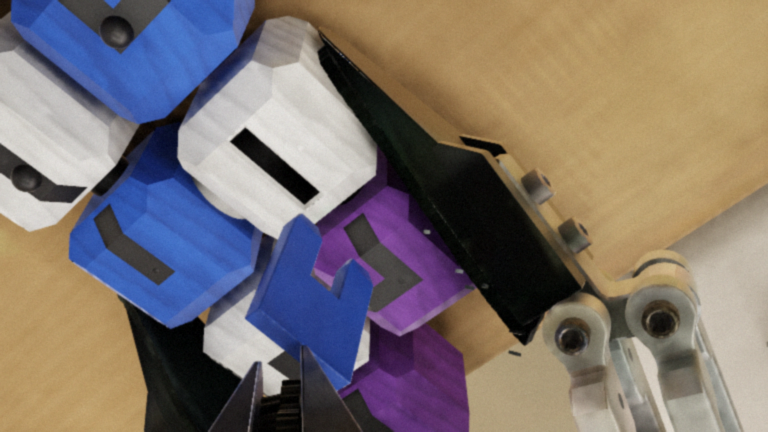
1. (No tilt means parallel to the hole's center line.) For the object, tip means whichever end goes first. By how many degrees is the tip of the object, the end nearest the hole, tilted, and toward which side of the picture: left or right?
8° to the right

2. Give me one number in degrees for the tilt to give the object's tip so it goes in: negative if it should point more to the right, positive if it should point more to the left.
+8°

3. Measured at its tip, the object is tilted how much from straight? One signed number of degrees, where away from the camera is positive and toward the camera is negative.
-3°

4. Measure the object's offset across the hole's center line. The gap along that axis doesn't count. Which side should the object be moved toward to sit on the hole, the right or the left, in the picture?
left

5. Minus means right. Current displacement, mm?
-10.8 mm

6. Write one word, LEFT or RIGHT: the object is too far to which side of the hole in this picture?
RIGHT
